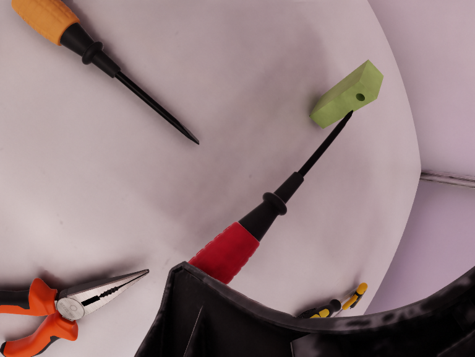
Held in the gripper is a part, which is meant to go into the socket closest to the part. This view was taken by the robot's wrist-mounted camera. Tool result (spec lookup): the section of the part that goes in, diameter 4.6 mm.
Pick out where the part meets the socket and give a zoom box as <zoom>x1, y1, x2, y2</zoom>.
<zoom>310, 80, 410, 180</zoom>
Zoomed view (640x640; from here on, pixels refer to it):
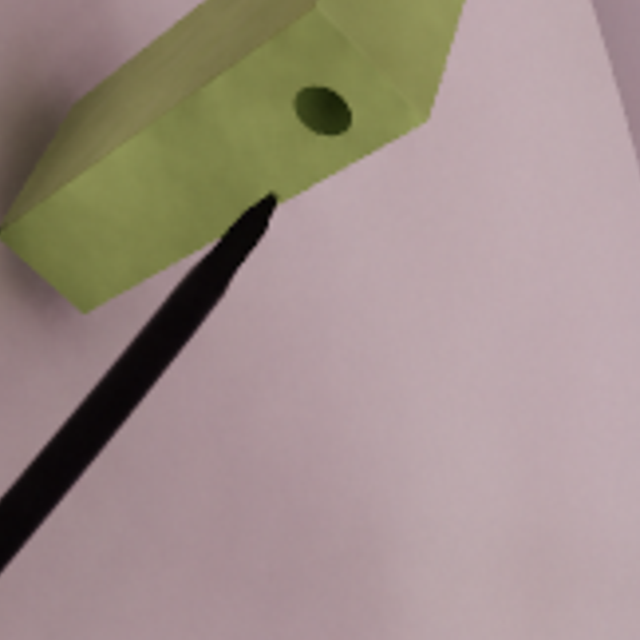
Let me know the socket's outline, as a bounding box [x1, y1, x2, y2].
[293, 85, 352, 136]
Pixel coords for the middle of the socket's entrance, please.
[322, 111]
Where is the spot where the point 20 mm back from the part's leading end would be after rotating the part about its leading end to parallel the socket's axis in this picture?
[216, 321]
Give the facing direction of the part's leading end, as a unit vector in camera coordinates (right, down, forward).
[0.69, -0.70, 0.18]
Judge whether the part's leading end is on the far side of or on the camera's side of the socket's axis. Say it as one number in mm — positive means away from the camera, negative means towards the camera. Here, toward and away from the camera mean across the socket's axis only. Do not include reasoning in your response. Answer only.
4.0
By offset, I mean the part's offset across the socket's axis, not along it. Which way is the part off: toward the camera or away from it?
Away from the camera, 4.0 mm.
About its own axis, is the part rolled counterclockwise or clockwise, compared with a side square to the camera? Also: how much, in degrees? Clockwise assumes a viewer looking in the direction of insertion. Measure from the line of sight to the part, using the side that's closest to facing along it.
Can't tell exactly from this view: probably between 15 deg clockwise and 16 deg counterclockwise. I'd look again from closer, or from another side.
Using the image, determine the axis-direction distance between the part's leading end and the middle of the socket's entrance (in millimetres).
12.6
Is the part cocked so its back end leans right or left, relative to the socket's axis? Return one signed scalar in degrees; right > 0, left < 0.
-9
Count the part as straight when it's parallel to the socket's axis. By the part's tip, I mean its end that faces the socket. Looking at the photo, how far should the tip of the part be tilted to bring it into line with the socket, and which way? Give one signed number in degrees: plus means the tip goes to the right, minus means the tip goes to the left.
-9°
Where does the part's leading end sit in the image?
[273, 197]
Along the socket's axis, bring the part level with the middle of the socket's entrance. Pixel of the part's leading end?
[302, 128]
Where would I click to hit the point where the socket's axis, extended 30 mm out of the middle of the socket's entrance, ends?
[246, 287]
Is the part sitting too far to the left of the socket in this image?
Yes
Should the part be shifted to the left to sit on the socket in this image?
No
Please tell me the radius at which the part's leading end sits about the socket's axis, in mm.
4.2
